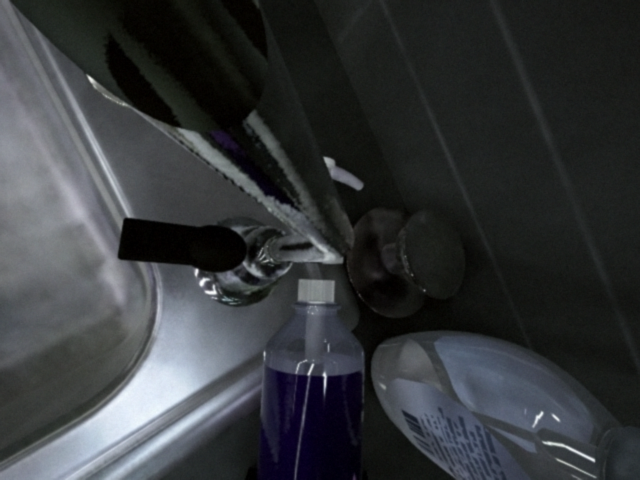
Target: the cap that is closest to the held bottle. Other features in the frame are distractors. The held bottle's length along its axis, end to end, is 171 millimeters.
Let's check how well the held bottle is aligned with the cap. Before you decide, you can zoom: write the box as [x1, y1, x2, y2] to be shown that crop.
[210, 190, 420, 400]
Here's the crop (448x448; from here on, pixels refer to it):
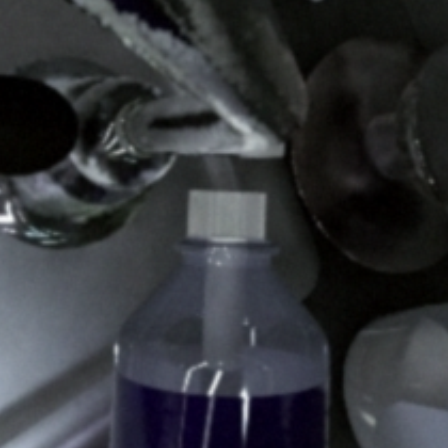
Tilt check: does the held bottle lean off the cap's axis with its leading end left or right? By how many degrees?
0.0 degrees
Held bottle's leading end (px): (228, 191)
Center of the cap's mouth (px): (229, 154)
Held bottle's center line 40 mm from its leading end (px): (221, 372)
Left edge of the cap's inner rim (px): (185, 153)
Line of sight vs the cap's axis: 88.2 degrees
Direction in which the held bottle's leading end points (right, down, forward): [0.04, -0.99, 0.12]
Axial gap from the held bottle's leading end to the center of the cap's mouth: 8.4 mm
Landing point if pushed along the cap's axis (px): (230, 155)
